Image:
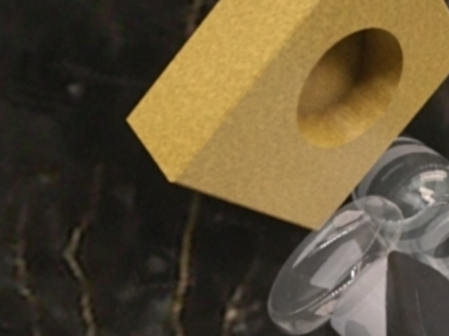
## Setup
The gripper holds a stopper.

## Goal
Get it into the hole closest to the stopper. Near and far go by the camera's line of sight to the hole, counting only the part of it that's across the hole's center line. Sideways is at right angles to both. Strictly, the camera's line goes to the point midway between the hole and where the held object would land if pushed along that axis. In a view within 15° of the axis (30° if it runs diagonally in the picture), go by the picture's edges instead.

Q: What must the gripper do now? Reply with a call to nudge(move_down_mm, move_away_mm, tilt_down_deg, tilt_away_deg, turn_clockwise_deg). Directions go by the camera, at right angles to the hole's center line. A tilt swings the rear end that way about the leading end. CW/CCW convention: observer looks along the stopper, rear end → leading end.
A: nudge(-35.3, 10.4, 2, -6, 0)
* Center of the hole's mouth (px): (353, 91)
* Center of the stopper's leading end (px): (330, 256)
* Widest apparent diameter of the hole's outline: 137 px
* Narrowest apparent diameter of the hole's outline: 83 px
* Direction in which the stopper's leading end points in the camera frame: [-0.67, -0.56, 0.48]
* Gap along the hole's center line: 37 mm
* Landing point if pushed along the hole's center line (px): (250, 165)
